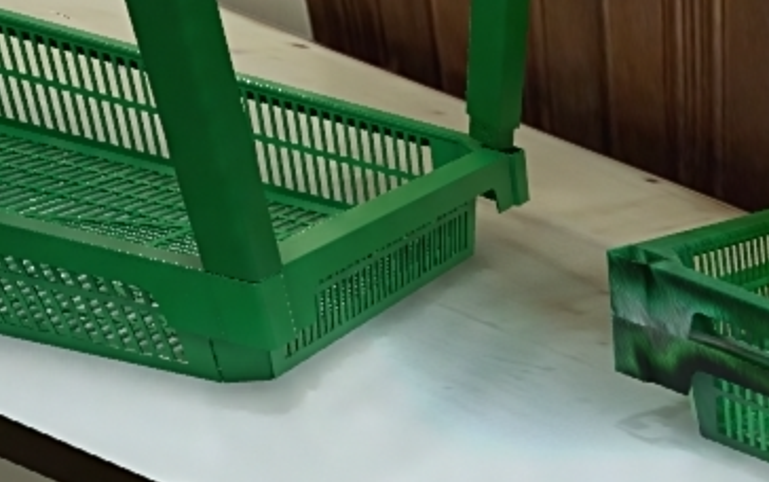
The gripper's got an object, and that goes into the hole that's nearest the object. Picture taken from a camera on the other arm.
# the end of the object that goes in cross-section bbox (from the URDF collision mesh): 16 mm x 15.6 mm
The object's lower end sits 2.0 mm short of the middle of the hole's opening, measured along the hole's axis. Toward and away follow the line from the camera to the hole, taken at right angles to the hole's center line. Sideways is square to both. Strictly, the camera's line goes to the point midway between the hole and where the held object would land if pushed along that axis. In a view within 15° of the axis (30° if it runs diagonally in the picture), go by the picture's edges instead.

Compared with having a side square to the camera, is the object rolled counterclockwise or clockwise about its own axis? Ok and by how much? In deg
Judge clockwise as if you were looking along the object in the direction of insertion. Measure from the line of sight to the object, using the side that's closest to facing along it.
Hard to tell from this view: somewhere between 50 degrees clockwise and 20 degrees clockwise. I'd look again from closer, or from another side.

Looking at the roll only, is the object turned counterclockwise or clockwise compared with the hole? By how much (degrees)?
Hard to tell from this view: somewhere between 20 degrees clockwise and 10 degrees counterclockwise. I'd look again from closer, or from another side.

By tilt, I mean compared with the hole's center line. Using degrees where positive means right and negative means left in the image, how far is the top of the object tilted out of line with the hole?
10°

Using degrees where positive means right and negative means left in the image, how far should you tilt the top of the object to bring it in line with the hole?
-10°

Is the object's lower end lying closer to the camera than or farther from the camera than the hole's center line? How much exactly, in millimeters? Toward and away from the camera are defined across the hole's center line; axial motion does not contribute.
Unclear from this view: probably between 2.0 mm closer and 14.0 mm farther. A closer look or another angle would help.
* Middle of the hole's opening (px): (501, 147)
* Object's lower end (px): (490, 141)
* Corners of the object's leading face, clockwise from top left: (467, 135), (486, 133), (513, 148), (494, 150)
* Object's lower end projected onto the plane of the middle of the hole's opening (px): (491, 145)
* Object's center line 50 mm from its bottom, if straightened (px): (477, 33)
